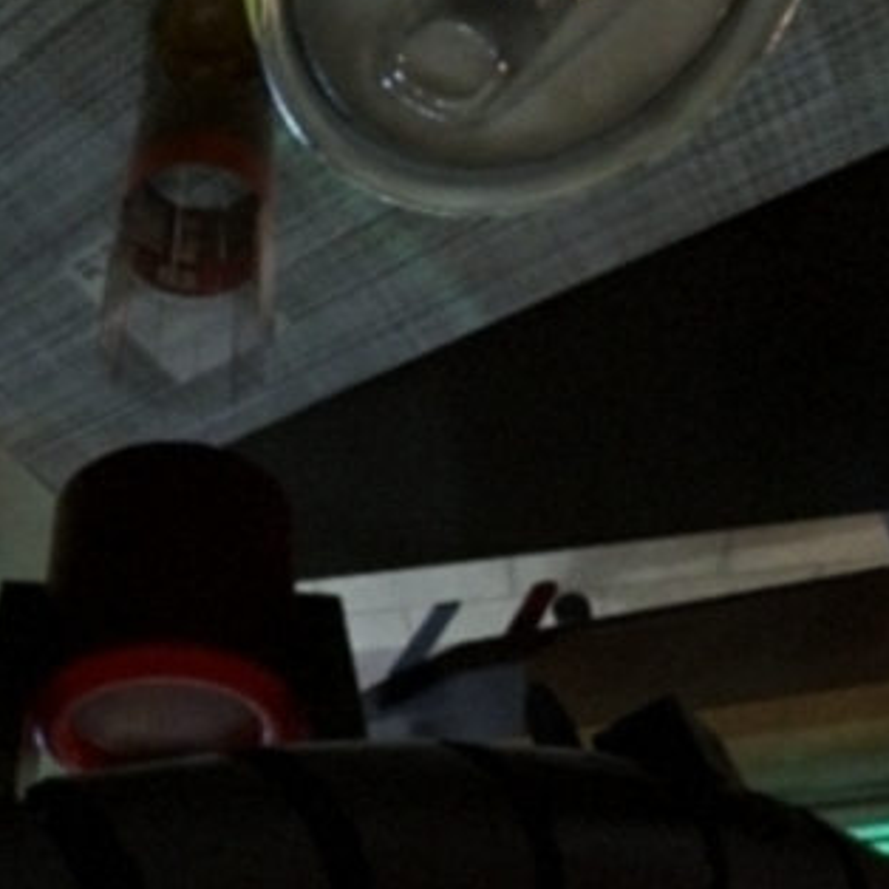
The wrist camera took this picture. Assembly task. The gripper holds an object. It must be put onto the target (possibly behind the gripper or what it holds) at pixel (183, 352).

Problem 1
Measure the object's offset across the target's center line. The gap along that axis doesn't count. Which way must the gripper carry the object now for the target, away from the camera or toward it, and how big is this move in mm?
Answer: Toward the camera, 2.3 mm.
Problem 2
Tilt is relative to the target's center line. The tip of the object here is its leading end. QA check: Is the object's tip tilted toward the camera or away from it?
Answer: The tip is tilted 3° away from the camera.
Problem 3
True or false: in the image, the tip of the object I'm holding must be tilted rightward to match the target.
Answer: True
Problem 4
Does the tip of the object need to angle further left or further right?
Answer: Further right
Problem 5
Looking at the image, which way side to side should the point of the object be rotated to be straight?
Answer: Right
